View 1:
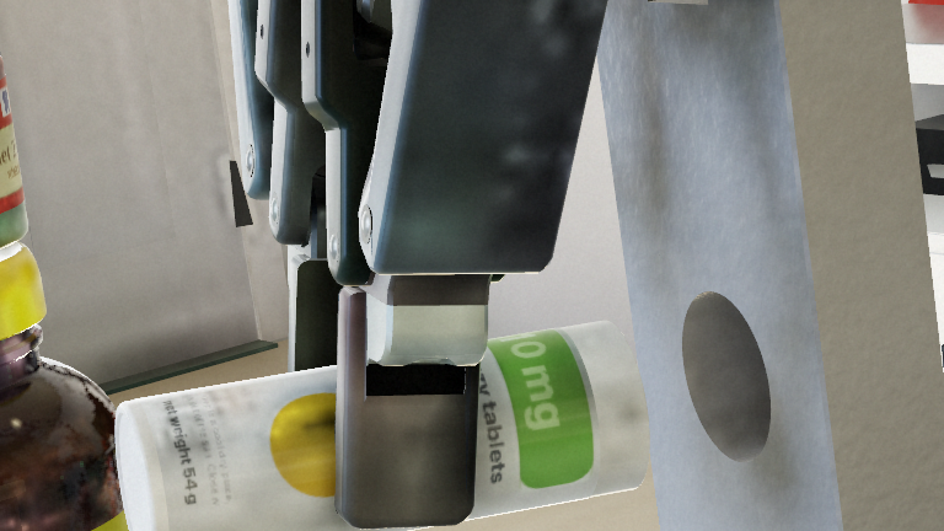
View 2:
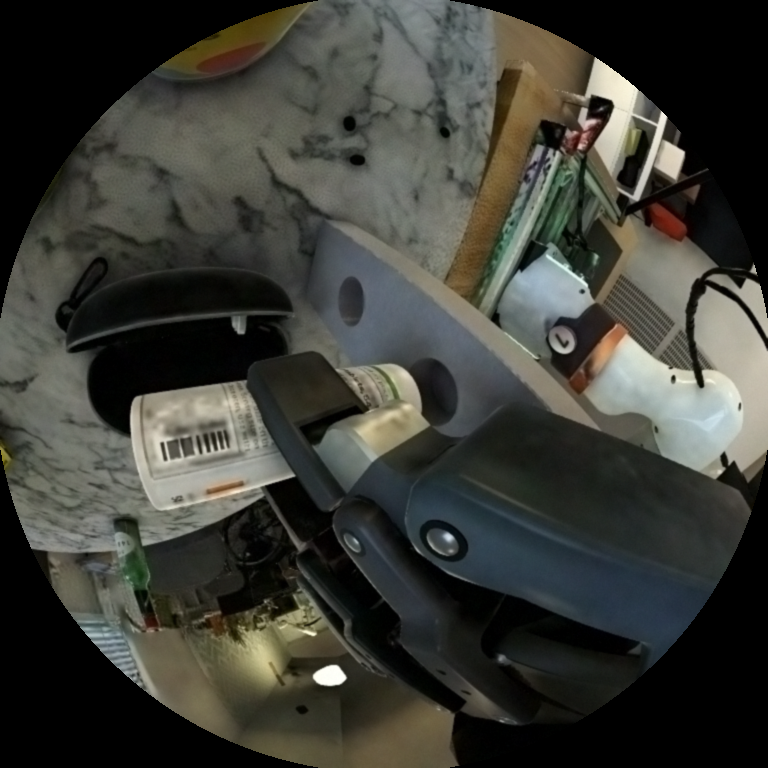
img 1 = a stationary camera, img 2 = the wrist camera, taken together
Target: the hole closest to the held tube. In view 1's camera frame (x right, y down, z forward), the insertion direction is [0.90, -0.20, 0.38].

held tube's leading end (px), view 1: (618, 404)
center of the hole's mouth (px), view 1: (725, 377)
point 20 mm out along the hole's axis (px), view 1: (620, 403)
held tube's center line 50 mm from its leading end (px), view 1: (329, 455)
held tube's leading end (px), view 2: (392, 402)
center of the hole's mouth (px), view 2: (429, 392)
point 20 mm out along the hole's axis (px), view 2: (392, 403)
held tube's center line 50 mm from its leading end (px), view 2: (259, 431)
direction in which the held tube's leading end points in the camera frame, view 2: [0.74, -0.12, 0.67]
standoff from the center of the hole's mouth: 20 mm
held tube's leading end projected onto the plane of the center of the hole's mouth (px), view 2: (429, 391)
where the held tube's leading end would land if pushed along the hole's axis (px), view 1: (724, 378)

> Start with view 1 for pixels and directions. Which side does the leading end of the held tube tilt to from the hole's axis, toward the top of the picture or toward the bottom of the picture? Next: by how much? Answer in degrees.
down, 4°

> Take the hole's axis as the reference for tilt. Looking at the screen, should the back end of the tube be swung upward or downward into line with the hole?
downward

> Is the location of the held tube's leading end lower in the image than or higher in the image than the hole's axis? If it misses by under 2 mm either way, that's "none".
none

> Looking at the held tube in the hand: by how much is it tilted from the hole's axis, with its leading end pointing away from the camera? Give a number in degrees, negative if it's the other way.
-6

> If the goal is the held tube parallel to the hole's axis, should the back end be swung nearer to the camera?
yes
